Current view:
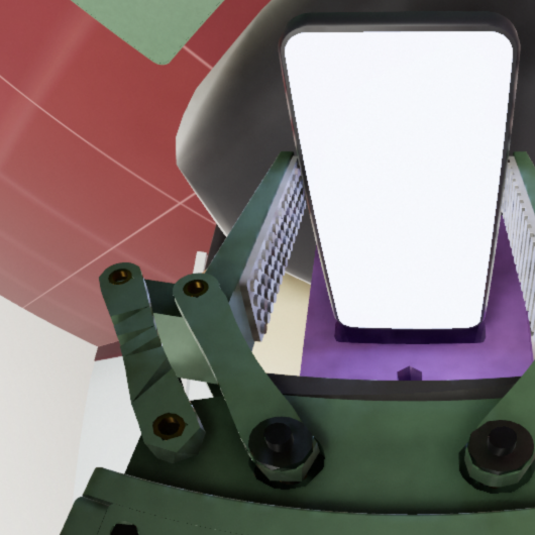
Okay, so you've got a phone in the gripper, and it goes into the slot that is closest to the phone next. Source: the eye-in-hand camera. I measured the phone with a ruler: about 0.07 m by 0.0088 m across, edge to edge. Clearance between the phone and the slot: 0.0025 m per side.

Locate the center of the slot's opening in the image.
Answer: (410, 331)
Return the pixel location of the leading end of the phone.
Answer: (409, 323)
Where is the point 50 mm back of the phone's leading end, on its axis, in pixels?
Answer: (407, 264)
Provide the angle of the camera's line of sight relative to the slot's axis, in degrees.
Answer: 21 degrees
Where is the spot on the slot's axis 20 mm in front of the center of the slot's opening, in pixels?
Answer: (409, 316)
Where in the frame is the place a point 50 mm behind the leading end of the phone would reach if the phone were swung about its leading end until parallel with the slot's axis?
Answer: (407, 278)
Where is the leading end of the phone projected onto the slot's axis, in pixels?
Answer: (409, 323)
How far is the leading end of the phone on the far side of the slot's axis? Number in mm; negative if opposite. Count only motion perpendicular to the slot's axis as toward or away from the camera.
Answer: -0.2
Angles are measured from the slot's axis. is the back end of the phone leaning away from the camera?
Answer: yes
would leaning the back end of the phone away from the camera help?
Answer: no
